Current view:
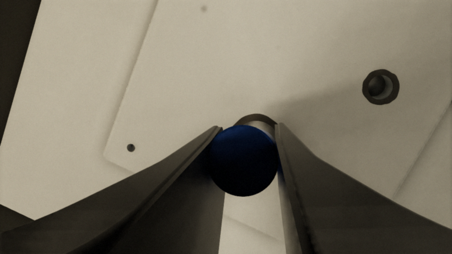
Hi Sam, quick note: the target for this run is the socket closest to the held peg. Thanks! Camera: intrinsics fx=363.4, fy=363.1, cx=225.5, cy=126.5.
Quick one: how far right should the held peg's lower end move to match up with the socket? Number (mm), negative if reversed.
0
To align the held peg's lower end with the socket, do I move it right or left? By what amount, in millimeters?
0 mm
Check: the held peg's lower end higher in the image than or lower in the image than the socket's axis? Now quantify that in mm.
0 mm
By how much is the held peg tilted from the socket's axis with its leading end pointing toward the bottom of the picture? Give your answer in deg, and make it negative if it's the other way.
13
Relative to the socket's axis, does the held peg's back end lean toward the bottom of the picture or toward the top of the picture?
up
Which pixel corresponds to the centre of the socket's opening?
[256, 142]
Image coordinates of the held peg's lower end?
[255, 150]
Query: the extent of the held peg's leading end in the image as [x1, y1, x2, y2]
[232, 128, 277, 173]
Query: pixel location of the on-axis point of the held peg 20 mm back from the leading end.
[250, 153]
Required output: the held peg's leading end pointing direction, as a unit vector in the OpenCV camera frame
[0.14, 0.02, 0.99]
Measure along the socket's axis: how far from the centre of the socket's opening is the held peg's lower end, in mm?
Can't tell exactly from nearly end-on: roughly 3 to 18 mm. A look from the side would settle it.
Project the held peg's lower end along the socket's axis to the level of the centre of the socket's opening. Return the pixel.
[256, 143]
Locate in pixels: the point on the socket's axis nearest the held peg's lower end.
[254, 149]
